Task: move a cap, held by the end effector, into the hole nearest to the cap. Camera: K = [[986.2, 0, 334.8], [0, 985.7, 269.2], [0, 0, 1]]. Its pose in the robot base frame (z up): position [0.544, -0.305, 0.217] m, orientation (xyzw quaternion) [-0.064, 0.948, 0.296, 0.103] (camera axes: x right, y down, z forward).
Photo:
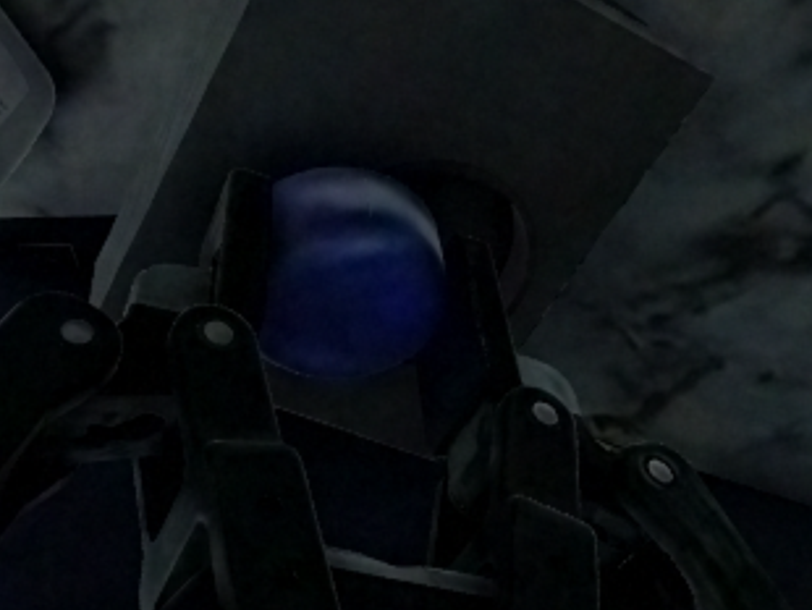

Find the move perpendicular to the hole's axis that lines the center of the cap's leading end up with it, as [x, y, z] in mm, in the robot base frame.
[-17.5, 8.6, -5.8]
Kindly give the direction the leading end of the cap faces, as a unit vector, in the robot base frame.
[0.26, -0.11, -0.96]
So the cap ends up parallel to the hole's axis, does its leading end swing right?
No
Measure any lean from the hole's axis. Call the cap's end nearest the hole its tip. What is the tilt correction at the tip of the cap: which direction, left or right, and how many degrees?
Left, 9°
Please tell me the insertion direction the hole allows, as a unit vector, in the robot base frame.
[0.35, 0.08, -0.93]
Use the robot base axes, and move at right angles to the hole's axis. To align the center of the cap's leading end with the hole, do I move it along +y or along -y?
+y
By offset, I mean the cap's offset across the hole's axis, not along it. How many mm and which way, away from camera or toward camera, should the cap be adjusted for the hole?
14 mm away from the camera.
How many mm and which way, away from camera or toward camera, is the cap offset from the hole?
14 mm toward the camera.
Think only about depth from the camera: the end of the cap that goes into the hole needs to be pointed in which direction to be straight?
Away from the camera
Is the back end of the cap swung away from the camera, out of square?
Yes
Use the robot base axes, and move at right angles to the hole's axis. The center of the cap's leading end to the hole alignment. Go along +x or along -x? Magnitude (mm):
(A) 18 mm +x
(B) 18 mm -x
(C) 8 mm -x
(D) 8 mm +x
B
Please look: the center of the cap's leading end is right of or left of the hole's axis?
Left
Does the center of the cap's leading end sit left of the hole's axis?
Yes
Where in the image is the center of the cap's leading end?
[335, 249]
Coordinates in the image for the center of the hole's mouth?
[420, 268]
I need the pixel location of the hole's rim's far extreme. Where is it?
[446, 352]
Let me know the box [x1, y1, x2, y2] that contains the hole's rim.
[311, 168, 528, 357]
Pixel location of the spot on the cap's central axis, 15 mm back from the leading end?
[337, 304]
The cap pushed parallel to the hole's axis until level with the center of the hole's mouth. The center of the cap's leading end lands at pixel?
[331, 232]
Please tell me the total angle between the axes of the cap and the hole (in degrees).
12 degrees
